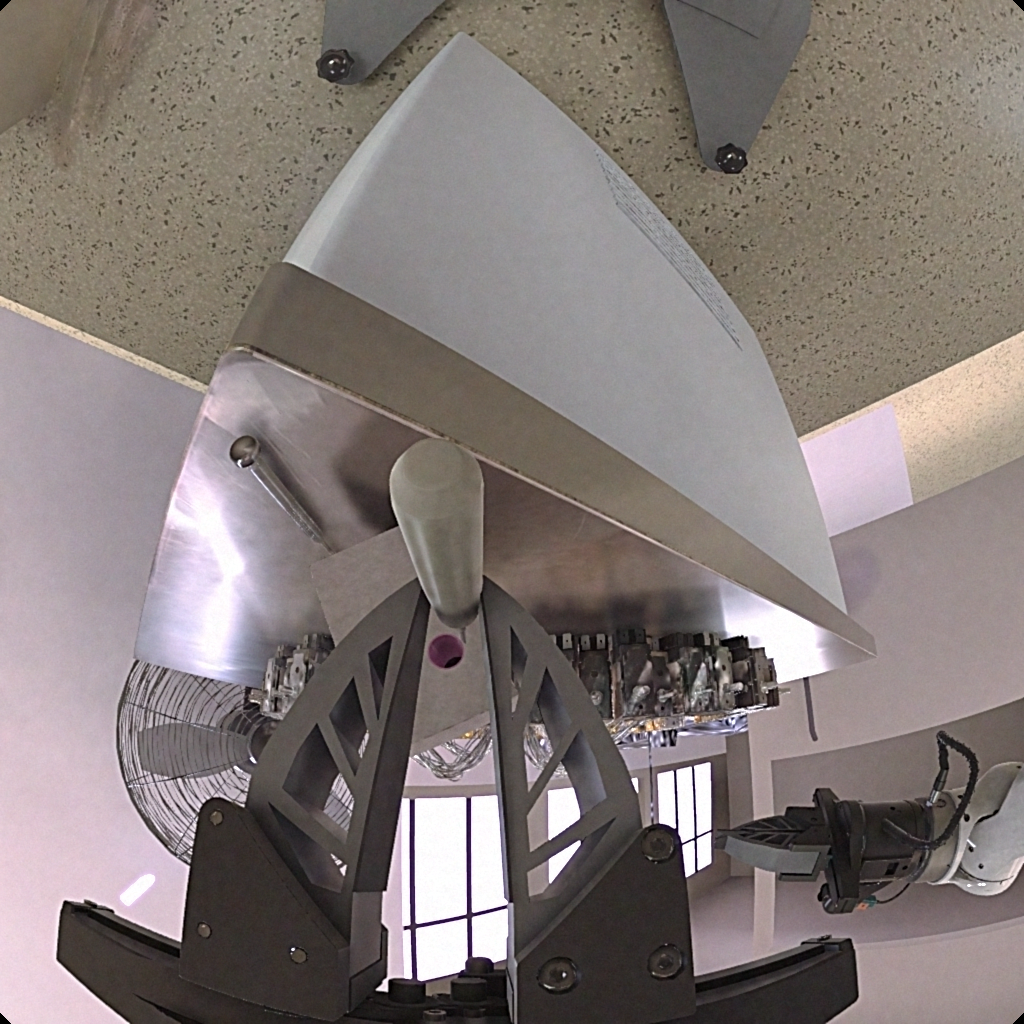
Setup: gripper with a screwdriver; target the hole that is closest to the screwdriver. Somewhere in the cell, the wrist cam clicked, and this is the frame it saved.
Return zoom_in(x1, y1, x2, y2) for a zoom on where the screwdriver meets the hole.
zoom_in(400, 590, 530, 720)
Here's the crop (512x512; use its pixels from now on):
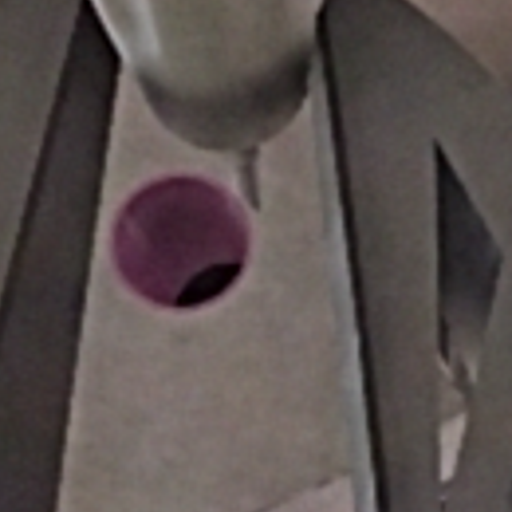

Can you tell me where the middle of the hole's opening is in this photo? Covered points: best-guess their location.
[180, 241]

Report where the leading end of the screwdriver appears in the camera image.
[251, 204]

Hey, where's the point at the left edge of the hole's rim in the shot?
[113, 239]

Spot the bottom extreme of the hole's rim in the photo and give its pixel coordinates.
[177, 307]

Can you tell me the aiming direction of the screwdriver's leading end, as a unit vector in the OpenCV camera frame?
[-0.05, 0.48, 0.88]

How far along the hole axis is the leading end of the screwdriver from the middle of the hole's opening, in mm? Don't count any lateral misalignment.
Can't tell exactly when looking along the axis: about 11 to 29 mm. A look from the side would help.

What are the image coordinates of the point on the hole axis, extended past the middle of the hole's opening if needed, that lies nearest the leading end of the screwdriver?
[155, 203]

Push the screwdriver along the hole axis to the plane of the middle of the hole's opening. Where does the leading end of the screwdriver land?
[267, 243]

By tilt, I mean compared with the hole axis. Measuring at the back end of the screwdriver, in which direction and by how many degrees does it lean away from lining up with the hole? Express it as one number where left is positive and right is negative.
-3°

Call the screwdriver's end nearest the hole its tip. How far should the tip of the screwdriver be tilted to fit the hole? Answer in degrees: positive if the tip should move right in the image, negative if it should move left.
+3°

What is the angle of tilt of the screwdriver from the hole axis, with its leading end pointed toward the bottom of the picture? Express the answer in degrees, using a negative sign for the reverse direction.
1

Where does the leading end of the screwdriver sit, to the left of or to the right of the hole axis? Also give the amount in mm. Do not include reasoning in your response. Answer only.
7.7 mm right
